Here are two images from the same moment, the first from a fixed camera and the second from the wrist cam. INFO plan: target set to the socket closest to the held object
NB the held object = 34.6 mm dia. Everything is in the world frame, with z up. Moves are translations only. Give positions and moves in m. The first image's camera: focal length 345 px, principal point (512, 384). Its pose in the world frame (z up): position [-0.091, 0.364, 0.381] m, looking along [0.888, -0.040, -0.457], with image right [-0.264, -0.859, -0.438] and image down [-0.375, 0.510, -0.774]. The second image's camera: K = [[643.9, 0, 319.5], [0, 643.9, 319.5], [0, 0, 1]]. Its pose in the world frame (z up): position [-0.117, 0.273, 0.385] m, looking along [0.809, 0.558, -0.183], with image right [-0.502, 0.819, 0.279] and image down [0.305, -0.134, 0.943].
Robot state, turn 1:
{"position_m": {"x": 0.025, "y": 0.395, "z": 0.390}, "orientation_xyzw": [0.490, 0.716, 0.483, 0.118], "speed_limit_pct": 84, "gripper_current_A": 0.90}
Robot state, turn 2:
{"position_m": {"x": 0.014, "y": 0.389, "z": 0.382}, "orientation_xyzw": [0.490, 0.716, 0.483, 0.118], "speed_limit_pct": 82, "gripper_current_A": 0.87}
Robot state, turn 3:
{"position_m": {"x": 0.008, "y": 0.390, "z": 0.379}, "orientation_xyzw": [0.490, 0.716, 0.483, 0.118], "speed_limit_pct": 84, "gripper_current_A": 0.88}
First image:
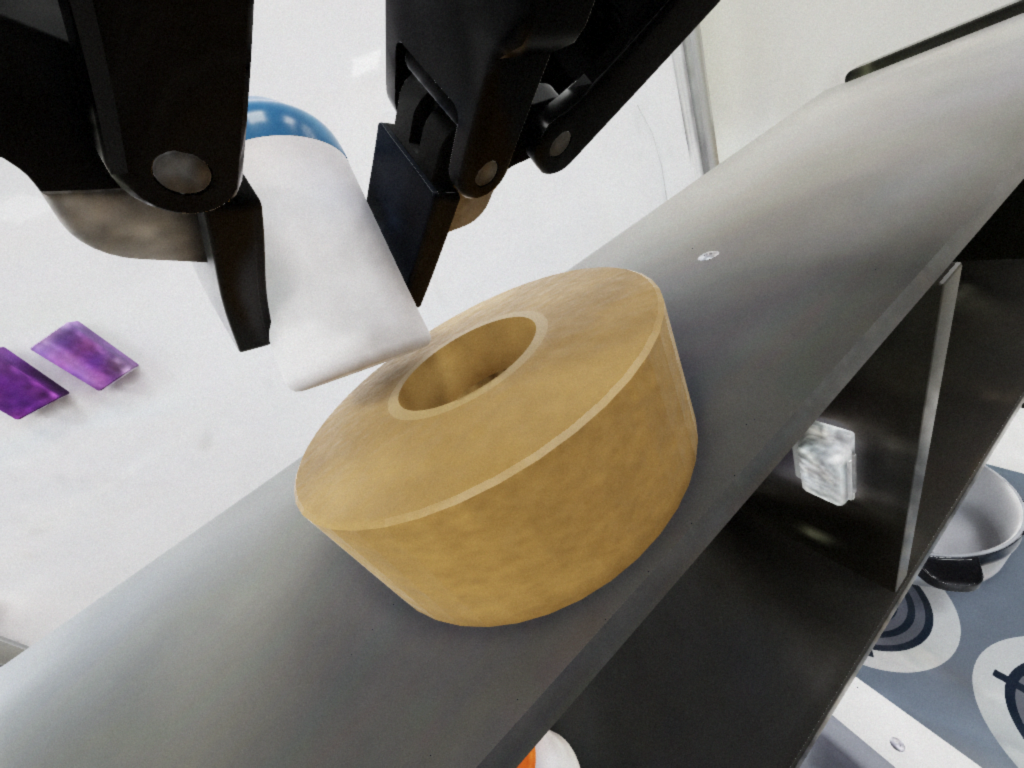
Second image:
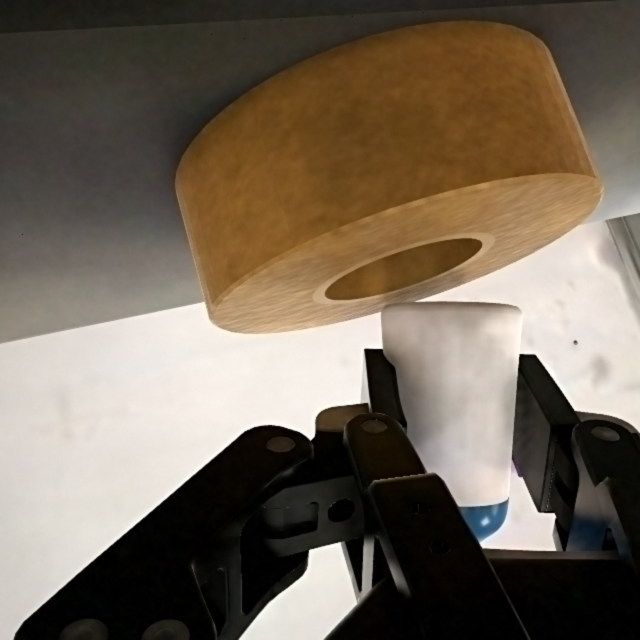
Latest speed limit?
84%

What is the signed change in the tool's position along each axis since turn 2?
{"x": -0.006, "y": 0.001, "z": -0.003}

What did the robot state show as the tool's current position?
{"x": 0.008, "y": 0.390, "z": 0.379}

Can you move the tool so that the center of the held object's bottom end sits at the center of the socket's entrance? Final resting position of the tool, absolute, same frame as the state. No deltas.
{"x": -0.003, "y": 0.368, "z": 0.372}
